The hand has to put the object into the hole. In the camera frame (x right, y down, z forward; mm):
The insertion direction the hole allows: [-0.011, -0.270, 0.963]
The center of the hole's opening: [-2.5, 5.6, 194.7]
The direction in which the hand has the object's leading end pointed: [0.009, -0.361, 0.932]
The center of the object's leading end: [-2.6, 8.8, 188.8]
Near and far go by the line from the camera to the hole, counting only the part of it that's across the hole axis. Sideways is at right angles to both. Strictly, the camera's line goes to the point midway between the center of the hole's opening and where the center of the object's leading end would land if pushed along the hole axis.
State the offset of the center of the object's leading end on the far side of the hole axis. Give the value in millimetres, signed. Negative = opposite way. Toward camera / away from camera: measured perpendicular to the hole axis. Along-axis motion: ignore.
1.5
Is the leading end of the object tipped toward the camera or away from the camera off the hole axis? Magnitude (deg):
toward, 6 deg
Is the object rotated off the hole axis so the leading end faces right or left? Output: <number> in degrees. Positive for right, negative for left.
1
